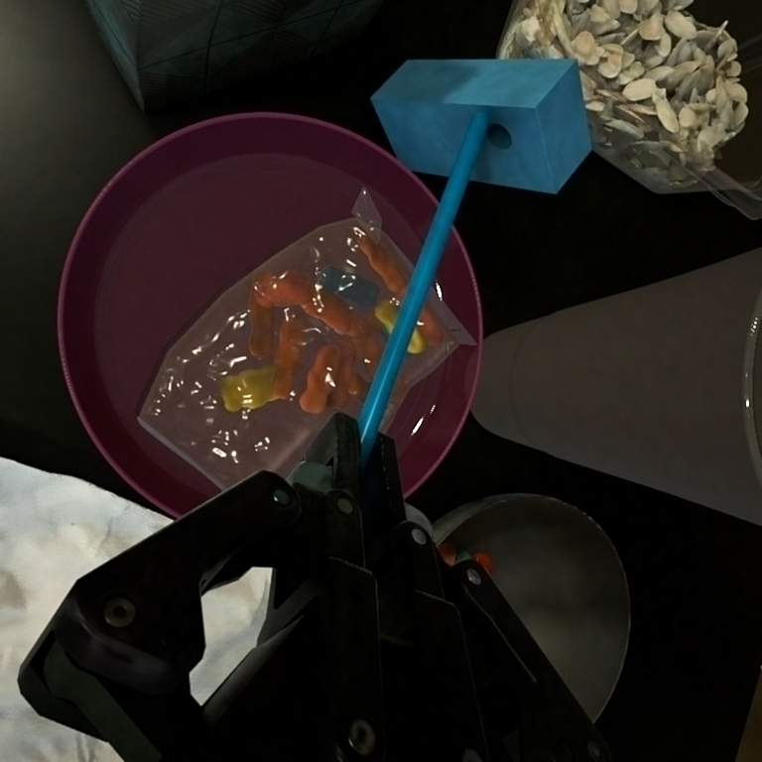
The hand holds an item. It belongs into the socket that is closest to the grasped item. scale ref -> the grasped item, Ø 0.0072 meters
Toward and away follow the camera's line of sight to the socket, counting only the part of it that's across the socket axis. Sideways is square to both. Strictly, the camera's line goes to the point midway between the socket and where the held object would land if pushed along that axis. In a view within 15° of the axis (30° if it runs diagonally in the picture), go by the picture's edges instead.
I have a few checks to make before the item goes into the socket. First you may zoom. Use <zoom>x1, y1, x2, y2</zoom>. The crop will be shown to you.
<zoom>430, 50, 560, 180</zoom>
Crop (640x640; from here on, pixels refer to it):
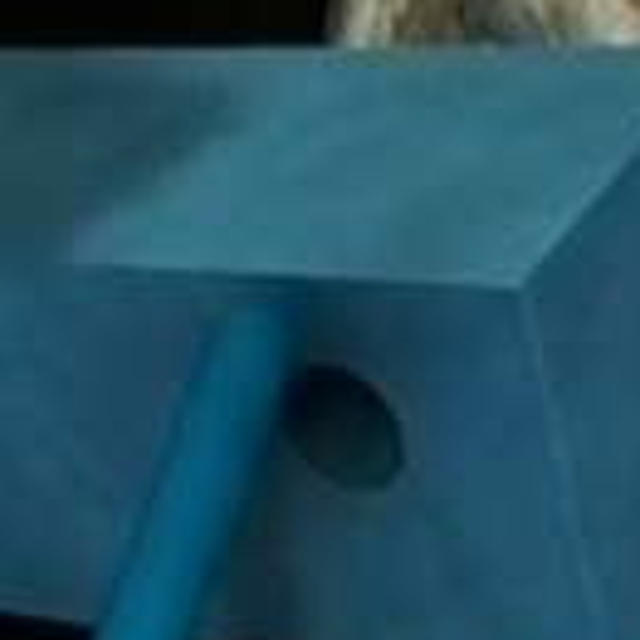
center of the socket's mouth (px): (341, 428)
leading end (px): (255, 333)
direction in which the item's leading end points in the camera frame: [0.33, -0.89, 0.31]
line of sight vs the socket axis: 52 degrees
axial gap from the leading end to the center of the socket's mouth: 3 mm
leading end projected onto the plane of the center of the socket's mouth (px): (277, 308)
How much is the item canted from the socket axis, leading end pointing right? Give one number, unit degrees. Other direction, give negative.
-17
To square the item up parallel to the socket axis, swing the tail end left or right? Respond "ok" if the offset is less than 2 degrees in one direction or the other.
left
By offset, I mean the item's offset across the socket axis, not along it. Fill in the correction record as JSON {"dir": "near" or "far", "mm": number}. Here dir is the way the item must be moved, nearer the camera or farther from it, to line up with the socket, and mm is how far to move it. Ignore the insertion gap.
{"dir": "far", "mm": 5}
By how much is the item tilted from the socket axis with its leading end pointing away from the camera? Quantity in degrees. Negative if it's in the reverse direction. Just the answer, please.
+7
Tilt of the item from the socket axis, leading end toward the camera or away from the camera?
away
